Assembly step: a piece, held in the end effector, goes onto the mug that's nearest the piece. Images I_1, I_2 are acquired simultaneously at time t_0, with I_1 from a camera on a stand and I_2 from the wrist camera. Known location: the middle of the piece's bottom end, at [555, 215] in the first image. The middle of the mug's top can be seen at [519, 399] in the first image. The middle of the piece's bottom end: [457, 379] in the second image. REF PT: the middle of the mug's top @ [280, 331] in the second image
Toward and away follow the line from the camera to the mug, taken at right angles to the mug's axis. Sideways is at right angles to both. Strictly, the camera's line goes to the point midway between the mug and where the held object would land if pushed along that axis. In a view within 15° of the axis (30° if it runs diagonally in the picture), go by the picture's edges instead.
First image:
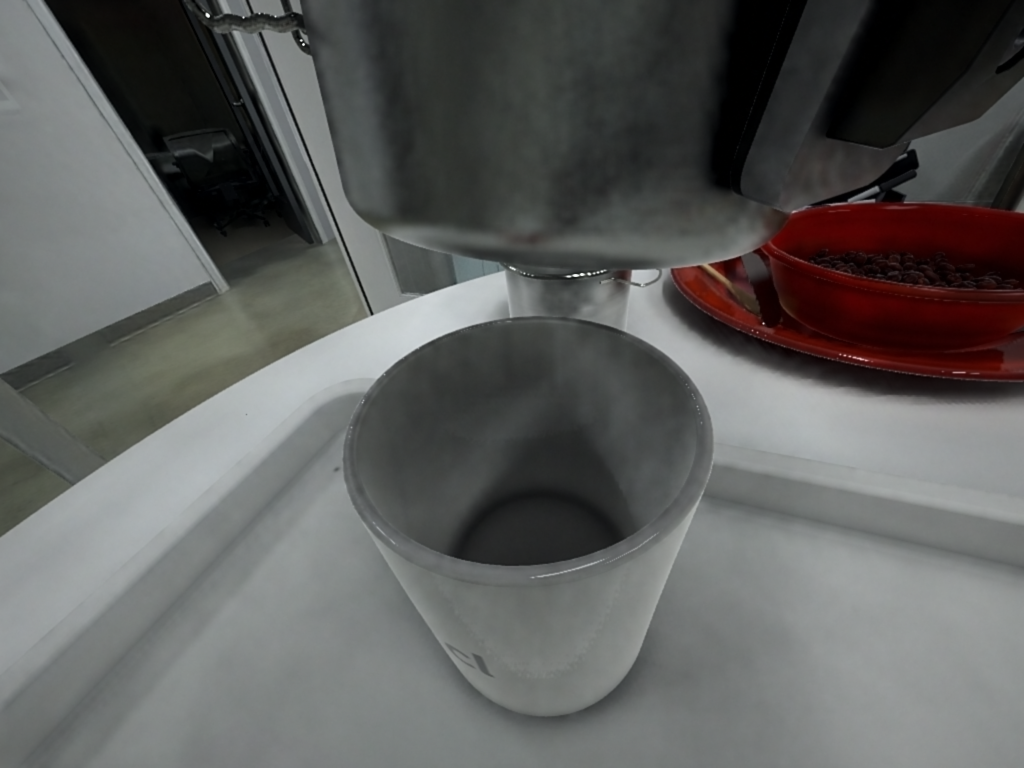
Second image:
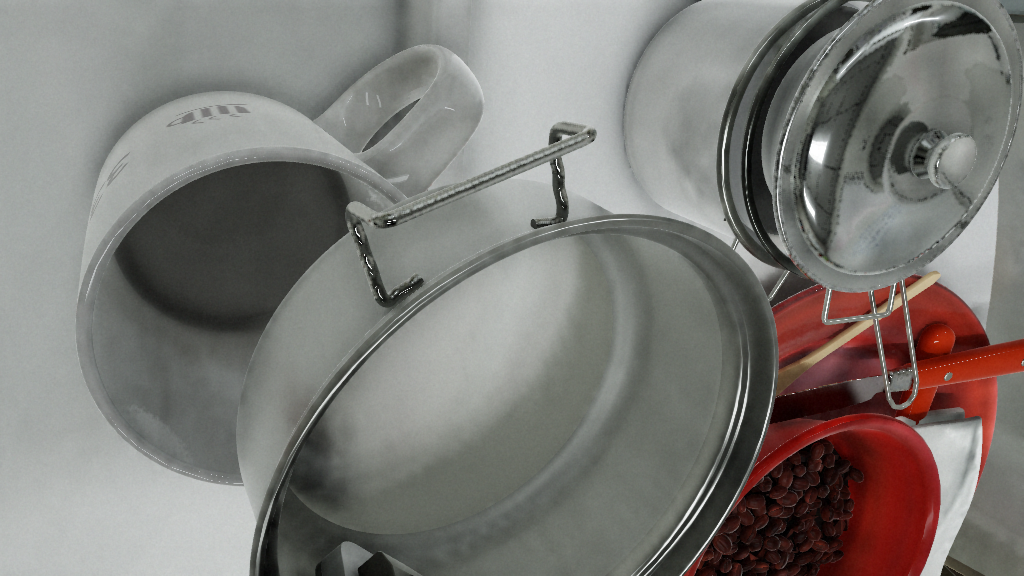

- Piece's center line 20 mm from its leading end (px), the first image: [565, 108]
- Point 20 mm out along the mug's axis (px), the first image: [510, 323]
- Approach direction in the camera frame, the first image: [0.11, 0.76, 0.64]
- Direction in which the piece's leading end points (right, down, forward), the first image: [-0.04, 0.81, 0.58]
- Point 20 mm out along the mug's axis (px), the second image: [295, 369]
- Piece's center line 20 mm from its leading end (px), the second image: [505, 435]
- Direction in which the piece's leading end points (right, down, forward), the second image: [-0.50, -0.43, 0.76]
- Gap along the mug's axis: 31 mm
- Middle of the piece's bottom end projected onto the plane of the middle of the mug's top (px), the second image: [413, 322]
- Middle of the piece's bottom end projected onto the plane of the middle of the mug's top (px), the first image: [558, 330]
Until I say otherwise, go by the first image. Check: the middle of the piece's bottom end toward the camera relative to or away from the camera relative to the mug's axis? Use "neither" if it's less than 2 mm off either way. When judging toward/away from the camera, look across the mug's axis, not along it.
Away
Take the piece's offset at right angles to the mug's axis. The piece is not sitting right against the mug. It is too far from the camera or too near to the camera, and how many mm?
Too far from the camera, by 29 mm.
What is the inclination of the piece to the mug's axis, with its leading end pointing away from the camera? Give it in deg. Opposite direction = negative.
-4
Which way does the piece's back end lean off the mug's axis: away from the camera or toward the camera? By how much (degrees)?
Away, 4°
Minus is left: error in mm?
11 mm
